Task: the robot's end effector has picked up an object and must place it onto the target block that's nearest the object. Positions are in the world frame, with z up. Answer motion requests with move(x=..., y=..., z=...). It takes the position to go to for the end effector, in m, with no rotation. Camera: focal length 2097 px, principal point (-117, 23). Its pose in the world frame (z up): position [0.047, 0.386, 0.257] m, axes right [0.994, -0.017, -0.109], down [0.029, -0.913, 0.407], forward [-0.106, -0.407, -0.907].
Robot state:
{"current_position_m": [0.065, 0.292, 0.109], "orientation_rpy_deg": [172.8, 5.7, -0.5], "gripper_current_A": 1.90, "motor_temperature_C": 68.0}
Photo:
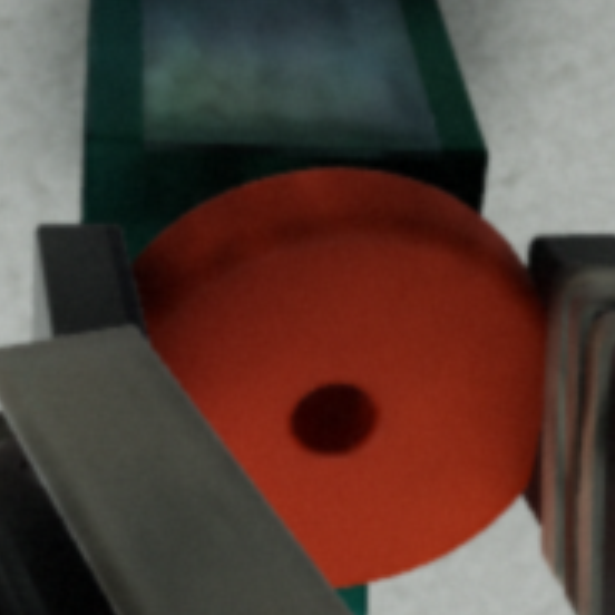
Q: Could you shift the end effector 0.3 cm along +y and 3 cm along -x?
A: move(x=0.035, y=0.295, z=0.109)
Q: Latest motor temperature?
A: 68.0 C
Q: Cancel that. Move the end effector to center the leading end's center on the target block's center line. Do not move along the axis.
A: move(x=0.063, y=0.289, z=0.109)
